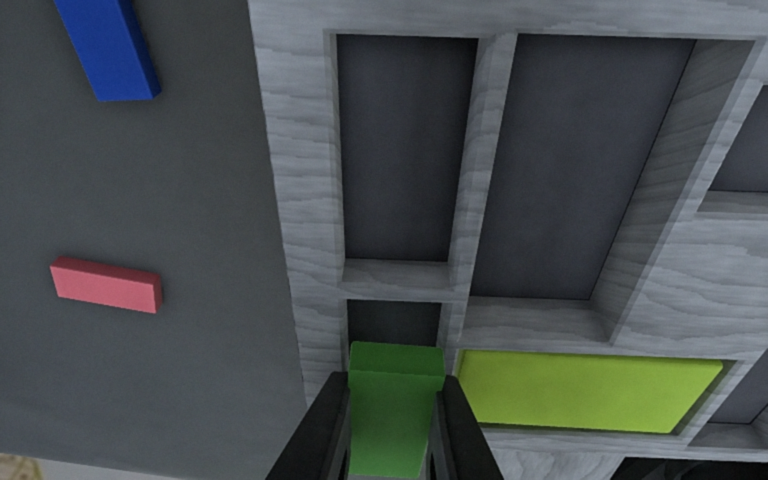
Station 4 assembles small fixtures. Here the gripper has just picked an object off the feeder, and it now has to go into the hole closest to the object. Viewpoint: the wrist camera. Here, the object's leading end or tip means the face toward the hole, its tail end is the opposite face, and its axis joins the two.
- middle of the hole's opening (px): (391, 373)
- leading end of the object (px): (389, 401)
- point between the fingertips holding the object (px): (392, 389)
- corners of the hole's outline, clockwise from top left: (341, 300), (450, 305), (430, 429), (346, 425)
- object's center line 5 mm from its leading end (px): (388, 421)
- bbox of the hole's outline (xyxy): [341, 300, 450, 429]
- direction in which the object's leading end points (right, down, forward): [0.03, -0.61, 0.79]
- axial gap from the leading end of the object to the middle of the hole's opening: 2.7 mm
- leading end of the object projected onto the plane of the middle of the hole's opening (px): (389, 391)
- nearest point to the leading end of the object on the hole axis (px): (391, 383)
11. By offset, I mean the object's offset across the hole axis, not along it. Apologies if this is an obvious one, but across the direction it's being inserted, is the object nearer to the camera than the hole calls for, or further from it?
further
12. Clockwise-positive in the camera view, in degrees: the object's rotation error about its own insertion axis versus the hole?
3°
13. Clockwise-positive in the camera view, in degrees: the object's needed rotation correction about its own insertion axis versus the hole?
-3°
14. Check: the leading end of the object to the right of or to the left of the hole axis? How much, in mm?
left, 0.4 mm
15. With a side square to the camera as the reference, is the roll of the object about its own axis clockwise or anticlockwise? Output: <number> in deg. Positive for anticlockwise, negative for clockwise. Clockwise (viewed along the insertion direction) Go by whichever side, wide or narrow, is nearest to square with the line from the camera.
-4
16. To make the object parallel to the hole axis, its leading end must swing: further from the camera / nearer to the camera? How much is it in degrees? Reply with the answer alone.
0°
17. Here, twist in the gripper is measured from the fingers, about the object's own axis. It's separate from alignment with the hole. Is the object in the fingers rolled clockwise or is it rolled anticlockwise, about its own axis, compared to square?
clockwise
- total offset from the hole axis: 7.1 mm
